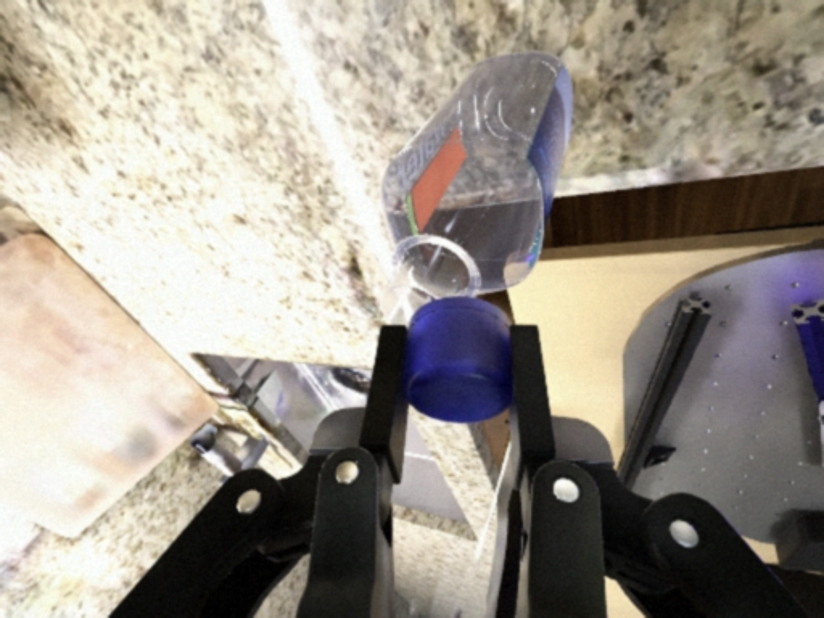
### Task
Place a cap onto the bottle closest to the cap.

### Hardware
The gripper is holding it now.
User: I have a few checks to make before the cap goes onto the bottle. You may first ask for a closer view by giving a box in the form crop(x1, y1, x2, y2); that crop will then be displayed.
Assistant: crop(310, 210, 590, 490)
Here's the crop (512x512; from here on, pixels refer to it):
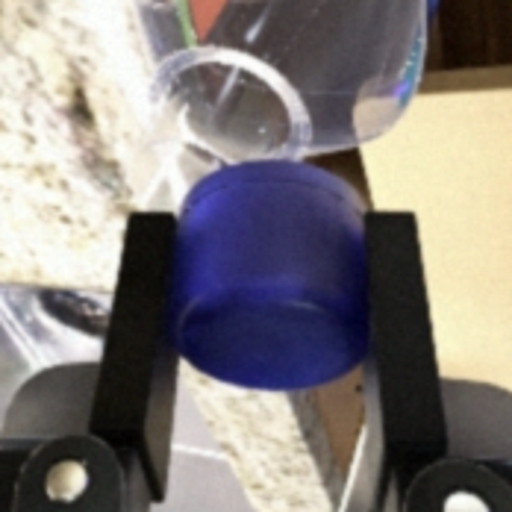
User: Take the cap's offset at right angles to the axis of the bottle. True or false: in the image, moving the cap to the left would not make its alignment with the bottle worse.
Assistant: True
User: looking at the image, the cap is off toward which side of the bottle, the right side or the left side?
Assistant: the right side
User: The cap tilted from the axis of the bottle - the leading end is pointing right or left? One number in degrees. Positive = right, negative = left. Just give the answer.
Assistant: -15.2
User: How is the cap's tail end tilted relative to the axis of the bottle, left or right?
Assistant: right
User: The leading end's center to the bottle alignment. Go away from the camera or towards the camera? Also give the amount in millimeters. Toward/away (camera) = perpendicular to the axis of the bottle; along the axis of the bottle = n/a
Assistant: away, 6.3 mm
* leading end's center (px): x=272, y=222
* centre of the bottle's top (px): x=190, y=188
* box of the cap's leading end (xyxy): [178, 158, 368, 276]
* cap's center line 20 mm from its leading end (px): x=269, y=330
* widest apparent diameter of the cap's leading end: 191 px
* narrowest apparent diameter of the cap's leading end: 118 px
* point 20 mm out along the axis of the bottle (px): x=146, y=276
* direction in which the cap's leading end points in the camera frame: [0.09, -0.75, 0.66]
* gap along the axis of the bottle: 4.8 mm
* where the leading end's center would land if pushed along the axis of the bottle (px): x=280, y=202
